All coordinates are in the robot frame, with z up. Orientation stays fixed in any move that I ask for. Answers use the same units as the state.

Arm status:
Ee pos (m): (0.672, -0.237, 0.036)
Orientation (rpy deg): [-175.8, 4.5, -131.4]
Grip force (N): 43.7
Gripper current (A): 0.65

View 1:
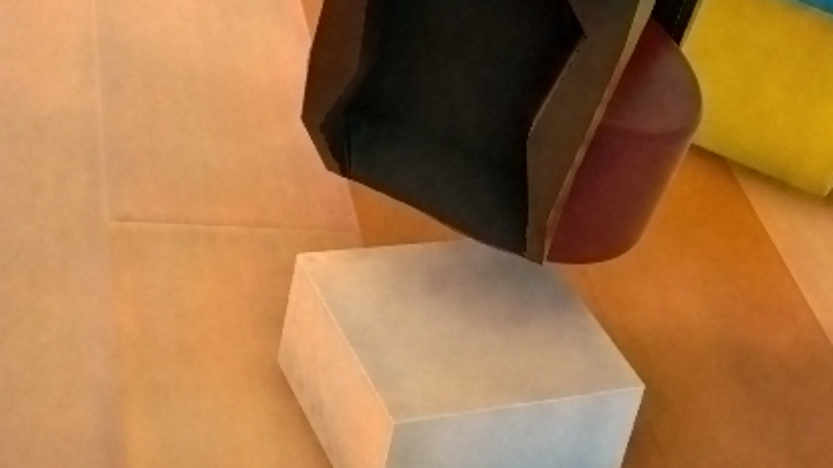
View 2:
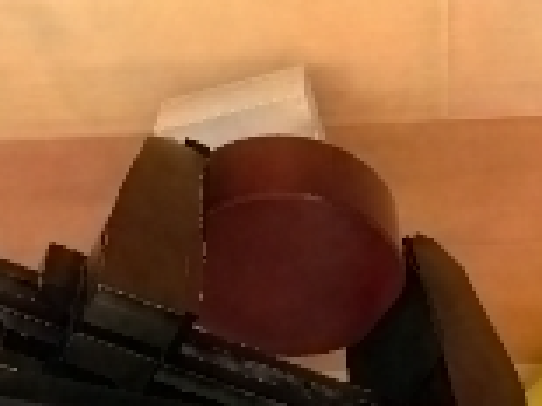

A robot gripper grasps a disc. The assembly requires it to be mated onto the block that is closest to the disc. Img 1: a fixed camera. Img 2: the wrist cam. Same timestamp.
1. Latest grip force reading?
43.7 N

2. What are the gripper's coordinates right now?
(0.672, -0.237, 0.036)
